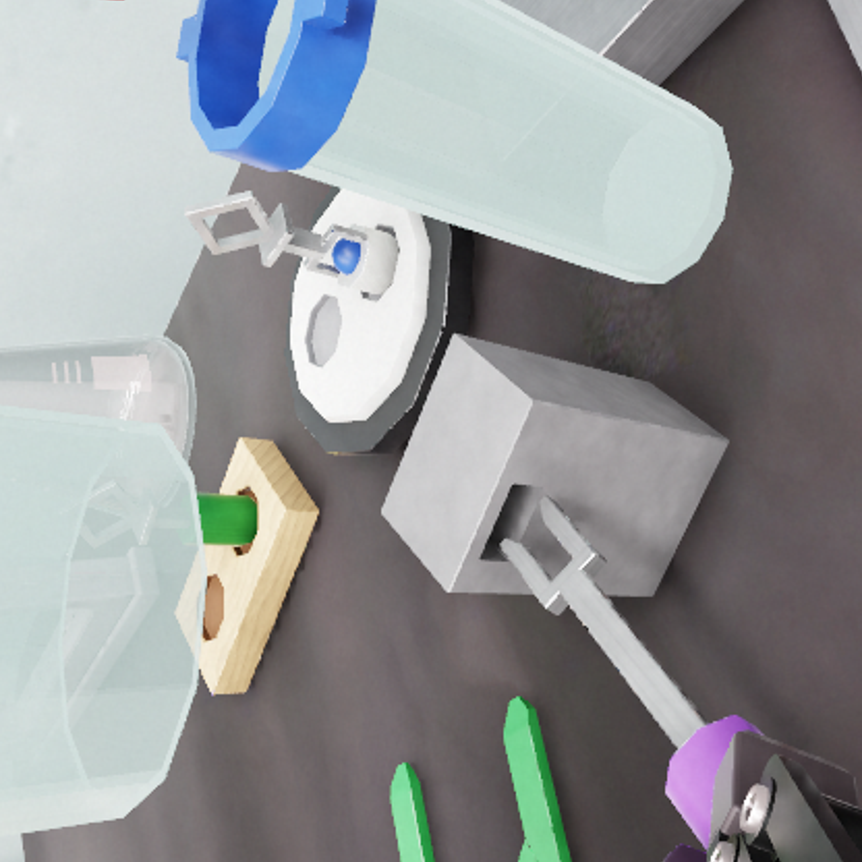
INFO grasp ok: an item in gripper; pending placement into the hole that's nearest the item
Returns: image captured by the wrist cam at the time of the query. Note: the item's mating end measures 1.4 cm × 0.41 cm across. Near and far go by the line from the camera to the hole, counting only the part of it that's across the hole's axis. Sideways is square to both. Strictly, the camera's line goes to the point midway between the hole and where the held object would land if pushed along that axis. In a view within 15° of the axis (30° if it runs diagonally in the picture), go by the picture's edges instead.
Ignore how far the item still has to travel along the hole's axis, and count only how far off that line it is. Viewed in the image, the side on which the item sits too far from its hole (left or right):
Right
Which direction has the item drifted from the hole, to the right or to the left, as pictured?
It has drifted to the right.
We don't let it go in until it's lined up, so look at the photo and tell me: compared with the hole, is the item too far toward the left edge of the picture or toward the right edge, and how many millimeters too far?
Toward the right edge, 2.4 mm
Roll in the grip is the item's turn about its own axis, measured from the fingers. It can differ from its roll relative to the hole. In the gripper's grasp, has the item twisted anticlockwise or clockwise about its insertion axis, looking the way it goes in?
Clockwise
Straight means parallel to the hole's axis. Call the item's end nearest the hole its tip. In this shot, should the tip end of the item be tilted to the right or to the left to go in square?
It should be tilted to the left.
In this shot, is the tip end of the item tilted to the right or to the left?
It's tilted to the right.
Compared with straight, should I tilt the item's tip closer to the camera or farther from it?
Closer to the camera.
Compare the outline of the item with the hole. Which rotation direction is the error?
Clockwise
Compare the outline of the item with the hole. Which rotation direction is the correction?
Counterclockwise
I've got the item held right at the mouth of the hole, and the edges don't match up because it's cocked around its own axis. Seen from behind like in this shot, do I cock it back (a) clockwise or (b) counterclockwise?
b
